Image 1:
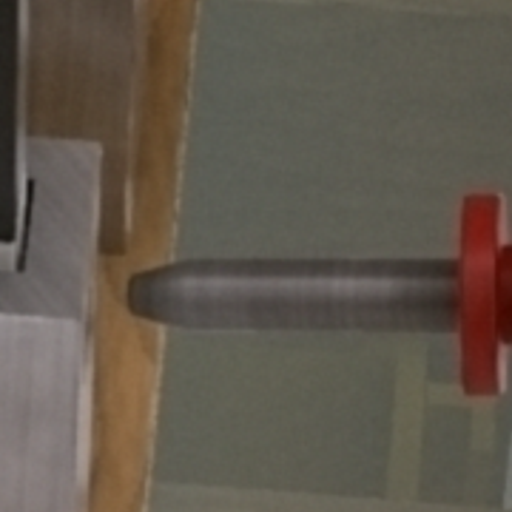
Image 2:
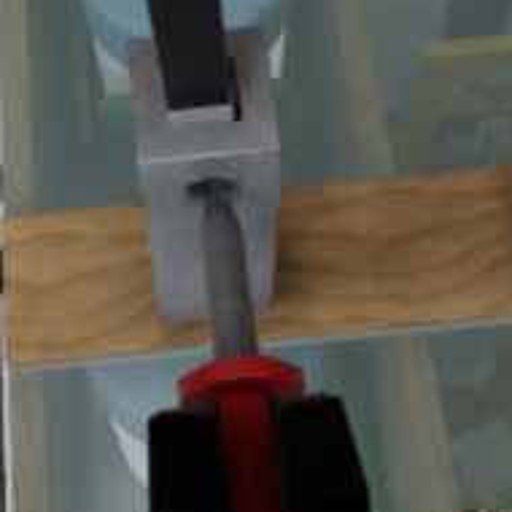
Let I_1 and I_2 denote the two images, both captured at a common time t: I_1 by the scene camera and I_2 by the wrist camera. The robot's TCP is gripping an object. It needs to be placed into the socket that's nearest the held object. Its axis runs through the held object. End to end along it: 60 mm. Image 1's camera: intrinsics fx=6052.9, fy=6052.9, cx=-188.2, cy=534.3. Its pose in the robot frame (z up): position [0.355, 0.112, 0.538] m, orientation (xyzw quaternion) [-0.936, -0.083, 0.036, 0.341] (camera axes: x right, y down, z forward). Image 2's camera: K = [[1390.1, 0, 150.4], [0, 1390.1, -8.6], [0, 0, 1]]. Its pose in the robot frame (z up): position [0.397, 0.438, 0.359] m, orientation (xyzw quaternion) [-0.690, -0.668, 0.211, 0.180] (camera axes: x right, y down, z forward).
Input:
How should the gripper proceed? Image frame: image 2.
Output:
Tilt the object's rear end 6.7 deg away from the camera, pivoting on its leading end. Move the object 0.7 mm left and 4.1 mm away from the camera. Then slide it straight in.
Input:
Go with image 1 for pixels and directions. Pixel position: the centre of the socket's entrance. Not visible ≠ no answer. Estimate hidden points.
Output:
(86, 331)
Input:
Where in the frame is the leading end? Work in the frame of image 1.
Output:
(128, 295)
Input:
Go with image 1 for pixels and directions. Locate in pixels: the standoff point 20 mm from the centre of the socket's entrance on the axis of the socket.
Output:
(333, 350)
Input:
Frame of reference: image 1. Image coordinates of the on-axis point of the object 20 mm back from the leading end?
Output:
(377, 294)
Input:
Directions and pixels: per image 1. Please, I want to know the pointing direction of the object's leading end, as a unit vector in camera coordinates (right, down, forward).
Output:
[-0.99, 0.00, 0.17]
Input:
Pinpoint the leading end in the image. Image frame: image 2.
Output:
(216, 199)
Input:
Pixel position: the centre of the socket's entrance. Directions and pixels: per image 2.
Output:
(211, 191)
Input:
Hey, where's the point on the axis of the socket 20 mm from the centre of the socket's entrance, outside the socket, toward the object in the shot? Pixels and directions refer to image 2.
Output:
(226, 325)
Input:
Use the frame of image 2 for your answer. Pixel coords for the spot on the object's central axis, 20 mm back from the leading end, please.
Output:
(233, 331)
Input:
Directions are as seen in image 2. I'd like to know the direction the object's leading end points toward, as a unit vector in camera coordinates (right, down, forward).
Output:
[-0.08, -0.77, 0.63]
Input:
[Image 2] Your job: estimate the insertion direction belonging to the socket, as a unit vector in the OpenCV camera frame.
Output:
[-0.08, -0.84, 0.53]
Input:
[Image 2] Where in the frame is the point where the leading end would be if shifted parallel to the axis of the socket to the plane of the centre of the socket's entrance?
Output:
(214, 178)
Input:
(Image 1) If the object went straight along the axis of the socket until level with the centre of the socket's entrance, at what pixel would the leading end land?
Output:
(88, 292)
